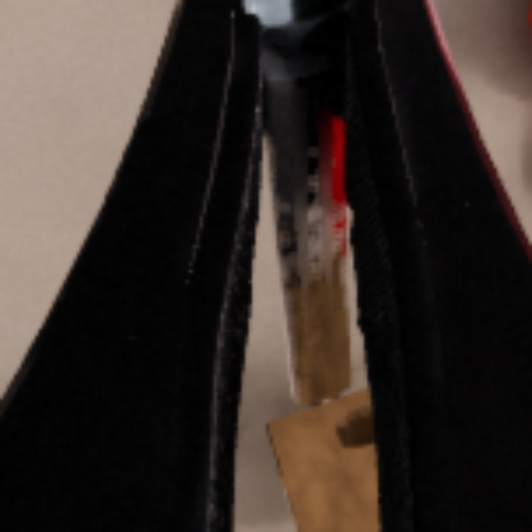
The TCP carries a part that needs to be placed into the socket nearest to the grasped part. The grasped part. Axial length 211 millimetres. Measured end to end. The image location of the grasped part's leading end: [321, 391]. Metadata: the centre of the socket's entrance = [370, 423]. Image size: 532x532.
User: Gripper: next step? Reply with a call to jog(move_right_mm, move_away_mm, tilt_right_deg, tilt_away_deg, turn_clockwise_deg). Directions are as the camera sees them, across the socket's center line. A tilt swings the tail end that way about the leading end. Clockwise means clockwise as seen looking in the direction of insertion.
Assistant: jog(8.4, 2.5, -2, 8, 0)
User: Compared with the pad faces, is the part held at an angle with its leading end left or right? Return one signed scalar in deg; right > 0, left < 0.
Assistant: 1
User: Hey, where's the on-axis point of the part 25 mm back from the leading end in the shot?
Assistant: [319, 345]
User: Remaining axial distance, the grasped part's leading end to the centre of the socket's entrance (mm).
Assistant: 22.3 mm
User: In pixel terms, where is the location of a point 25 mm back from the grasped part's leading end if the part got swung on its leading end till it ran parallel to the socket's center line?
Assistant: [310, 326]
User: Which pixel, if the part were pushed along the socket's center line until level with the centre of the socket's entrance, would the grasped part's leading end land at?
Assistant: [330, 441]
